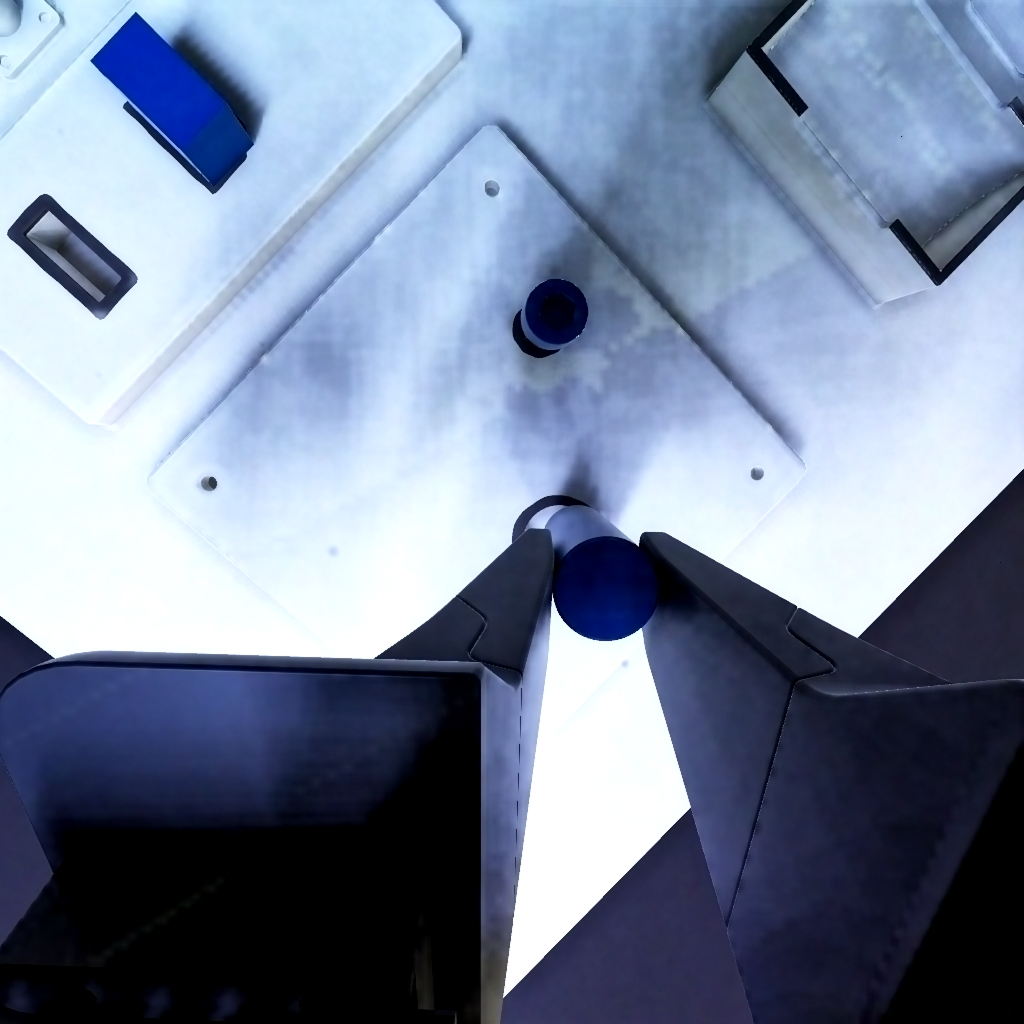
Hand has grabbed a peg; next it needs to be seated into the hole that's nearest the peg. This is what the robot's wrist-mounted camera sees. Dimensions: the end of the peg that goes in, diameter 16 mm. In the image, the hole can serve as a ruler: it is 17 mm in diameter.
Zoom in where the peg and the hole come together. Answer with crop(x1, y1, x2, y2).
crop(490, 380, 760, 650)
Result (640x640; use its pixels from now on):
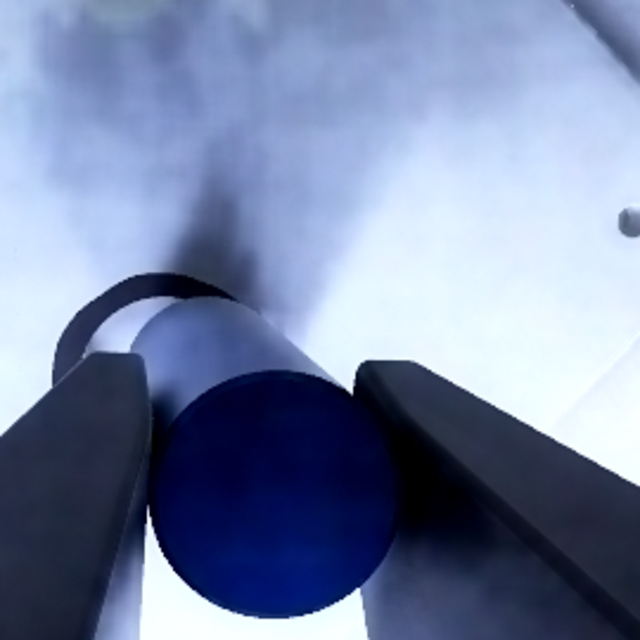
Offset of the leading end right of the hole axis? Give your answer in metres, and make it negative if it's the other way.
0.0033
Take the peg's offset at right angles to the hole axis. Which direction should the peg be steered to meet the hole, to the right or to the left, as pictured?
It should be steered to the left.
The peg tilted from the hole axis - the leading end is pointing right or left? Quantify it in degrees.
7.2 deg right
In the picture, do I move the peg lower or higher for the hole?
Move it lower in the picture.
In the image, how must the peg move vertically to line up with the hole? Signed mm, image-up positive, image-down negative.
-1.1 mm
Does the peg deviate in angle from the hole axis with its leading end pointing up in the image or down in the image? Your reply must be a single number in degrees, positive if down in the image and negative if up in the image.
0.9
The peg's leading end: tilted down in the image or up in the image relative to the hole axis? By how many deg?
0.9 deg down
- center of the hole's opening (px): [163, 381]
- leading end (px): [206, 378]
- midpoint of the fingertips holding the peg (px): [223, 422]
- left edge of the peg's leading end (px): [123, 378]
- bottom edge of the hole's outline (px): [162, 465]
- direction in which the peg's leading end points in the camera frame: [0.02, -0.10, 0.99]
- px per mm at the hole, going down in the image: 9.8
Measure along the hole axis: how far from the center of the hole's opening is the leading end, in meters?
Can't tell exactly when looking along the axis: about 0.0000 to 0.0160 m. A look from the side would help.
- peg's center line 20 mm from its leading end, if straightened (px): [256, 417]
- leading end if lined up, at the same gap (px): [172, 390]
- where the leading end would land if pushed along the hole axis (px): [195, 369]
